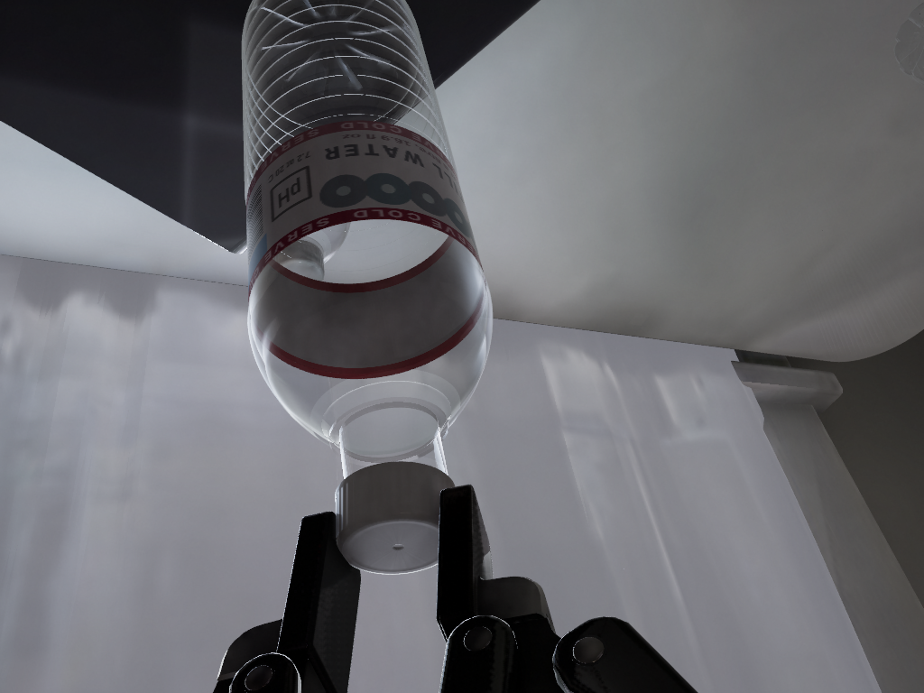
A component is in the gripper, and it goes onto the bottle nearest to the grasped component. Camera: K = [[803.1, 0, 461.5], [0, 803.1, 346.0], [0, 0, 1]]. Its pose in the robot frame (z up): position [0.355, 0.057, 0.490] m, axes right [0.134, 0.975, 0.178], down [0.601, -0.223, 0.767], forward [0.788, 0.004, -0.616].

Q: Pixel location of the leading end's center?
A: (395, 496)

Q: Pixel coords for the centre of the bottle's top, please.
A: (389, 436)

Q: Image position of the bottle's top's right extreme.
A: (449, 427)

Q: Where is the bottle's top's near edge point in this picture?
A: (384, 402)

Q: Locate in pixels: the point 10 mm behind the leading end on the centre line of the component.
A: (397, 535)

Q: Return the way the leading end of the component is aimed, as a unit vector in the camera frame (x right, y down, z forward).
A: [-0.10, -0.73, 0.67]

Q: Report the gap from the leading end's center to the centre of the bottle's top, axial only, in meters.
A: 0.016 m

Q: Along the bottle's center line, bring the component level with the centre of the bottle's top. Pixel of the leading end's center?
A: (387, 438)

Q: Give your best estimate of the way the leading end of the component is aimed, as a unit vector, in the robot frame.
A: [0.08, 0.07, -0.99]

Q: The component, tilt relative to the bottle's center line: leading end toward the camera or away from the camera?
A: Away

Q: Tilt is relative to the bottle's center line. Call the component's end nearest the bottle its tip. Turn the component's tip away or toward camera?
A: toward

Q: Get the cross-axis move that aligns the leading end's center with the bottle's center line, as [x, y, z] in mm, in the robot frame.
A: [-0.6, 0.7, 0.0]

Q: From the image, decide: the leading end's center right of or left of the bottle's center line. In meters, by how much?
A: Left, 0.001 m

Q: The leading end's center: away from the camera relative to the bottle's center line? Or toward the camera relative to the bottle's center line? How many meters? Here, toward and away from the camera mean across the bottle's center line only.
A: Away, 0.001 m

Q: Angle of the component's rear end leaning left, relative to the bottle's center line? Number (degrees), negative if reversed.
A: 4.7
